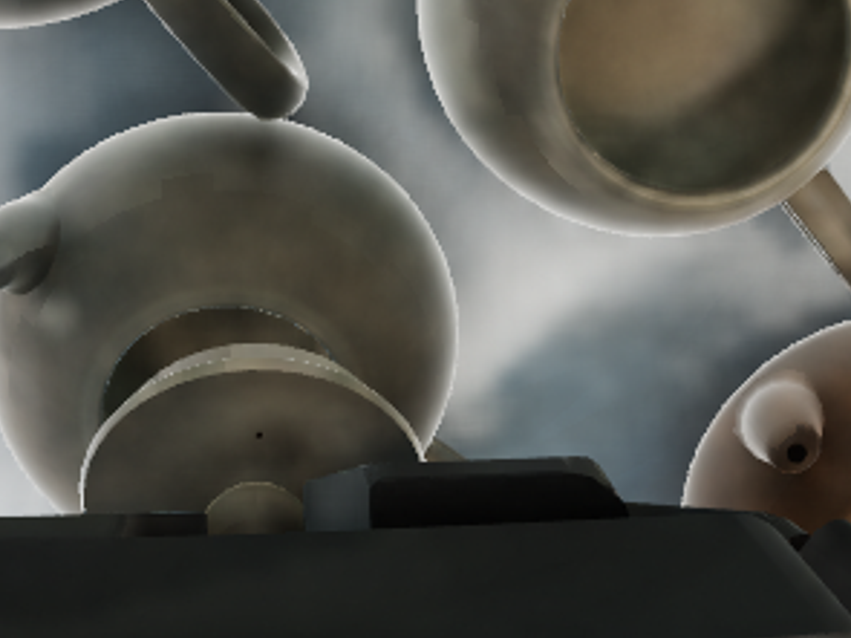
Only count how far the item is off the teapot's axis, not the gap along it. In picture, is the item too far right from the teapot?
Yes

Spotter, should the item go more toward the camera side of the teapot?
No

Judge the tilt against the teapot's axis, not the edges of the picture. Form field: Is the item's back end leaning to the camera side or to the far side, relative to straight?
The back end leans 9.8° to the far side.
